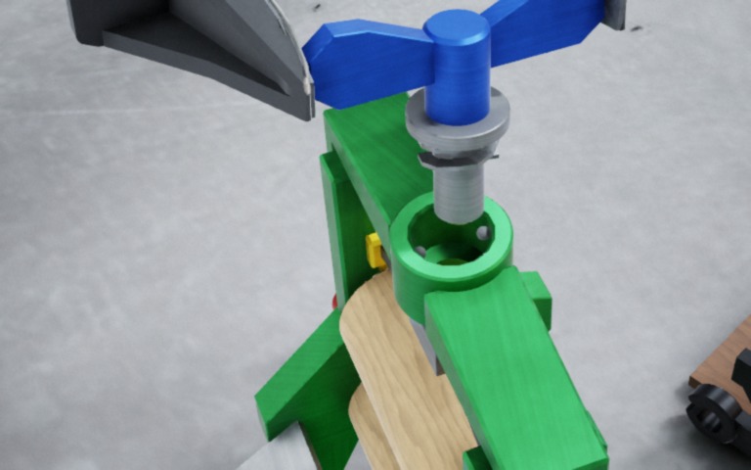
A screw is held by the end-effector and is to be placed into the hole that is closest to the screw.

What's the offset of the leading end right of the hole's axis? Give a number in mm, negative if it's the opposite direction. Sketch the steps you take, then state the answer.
Leading end at [459, 213], hole at [451, 232]
Gap along the axis ≈ 4.9 mm
Pushed straight in, it lands at [459, 226]
Its miss has a component of 8.4 px right
Scale that way ≈ 4.14 px/mm
Offset = 8.4 / 4.14 = 2.0 mm
So: 2.0
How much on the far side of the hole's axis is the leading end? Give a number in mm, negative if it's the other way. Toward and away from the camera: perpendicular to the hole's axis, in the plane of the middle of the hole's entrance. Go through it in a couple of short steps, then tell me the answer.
Leading end at [459, 213], hole at [451, 232]
Gap along the axis ≈ 4.9 mm
Pushed straight in, it lands at [459, 226]
Its miss has a component of 5.4 px farther from the camera
Scale that way ≈ 3.1 px/mm
Offset = 5.4 / 3.1 = 1.7 mm
So: 1.7
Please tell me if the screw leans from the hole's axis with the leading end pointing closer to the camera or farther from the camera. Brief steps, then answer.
If it were straight, the screw would be seen about 42° from end-on
It's seen about 53° from end-on
Its top leans 53 - 42 = 11° farther from the camera, so its leading end points closer to the camera
So: Closer
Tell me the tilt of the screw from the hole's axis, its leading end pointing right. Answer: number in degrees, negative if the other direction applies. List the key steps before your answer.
Leading end at [459, 213]
50 mm back along its center line: [456, 33]
If it were straight, that would be at [453, 58]
The difference has a component of 3.5 px right
At about 4.57 px/mm, that's 3.5 / 4.57 = 0.8 mm
Its top leans asin(0.8 / 50) = 1° that way, so its leading end points left
So: -1
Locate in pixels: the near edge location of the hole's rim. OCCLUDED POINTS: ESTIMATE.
[452, 264]
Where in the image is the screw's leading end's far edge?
[458, 198]
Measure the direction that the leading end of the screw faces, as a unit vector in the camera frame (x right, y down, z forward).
[0.04, 0.79, 0.62]
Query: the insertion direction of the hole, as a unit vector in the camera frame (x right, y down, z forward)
[0.06, 0.66, 0.75]
